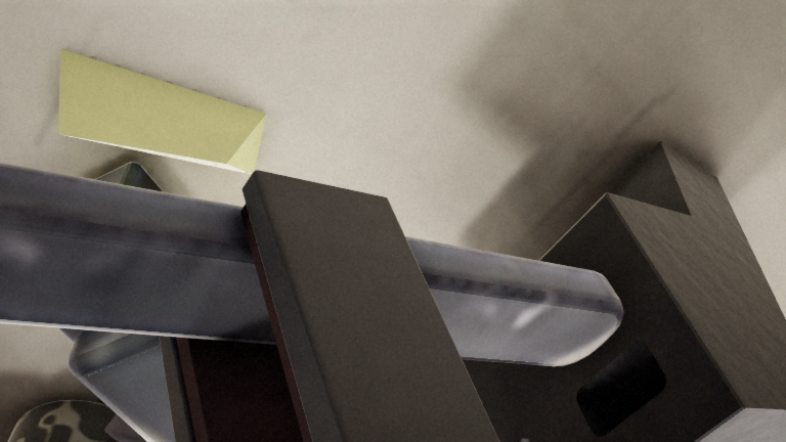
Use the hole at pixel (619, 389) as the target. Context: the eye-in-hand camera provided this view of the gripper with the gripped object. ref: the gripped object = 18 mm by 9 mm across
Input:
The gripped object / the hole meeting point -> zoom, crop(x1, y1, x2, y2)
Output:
crop(356, 12, 786, 442)
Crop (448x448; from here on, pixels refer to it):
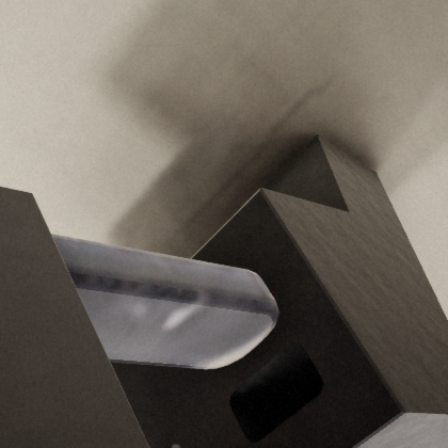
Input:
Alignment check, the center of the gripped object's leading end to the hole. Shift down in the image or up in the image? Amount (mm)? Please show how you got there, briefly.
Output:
Leading end at (251, 323), hole at (274, 393)
Gap along the axis ≈ 10.3 mm
Pushed straight in, it lands at (288, 328)
Its miss has a component of 66.2 px up in the image
Scale that way ≈ 5.68 px/mm
Offset = 66.2 / 5.68 = 11.7 mm
=> down, 11.7 mm
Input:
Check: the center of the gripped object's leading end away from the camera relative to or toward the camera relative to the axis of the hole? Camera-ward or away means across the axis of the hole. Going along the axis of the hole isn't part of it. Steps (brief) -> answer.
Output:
Leading end at (251, 323), hole at (274, 393)
Gap along the axis ≈ 10.3 mm
Pushed straight in, it lands at (288, 328)
Its miss has a component of 10.2 px toward the camera
Scale that way ≈ 4.7 px/mm
Offset = 10.2 / 4.7 = 2.2 mm
=> toward
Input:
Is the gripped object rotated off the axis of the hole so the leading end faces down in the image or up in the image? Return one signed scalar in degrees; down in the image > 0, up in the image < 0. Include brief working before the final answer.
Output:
Leading end at (251, 323)
30 mm back along its center line: (123, 306)
If it were straight, that would be at (125, 306)
The difference has a component of 0.7 px down in the image
At about 6.65 px/mm, that's 0.7 / 6.65 = 0.1 mm
Its back end leans asin(0.1 / 30) = 0° that way
=> 0
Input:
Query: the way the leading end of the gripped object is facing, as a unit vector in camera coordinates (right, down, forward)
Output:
[0.78, 0.15, 0.60]
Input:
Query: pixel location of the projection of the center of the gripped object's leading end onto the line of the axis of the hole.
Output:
(237, 390)
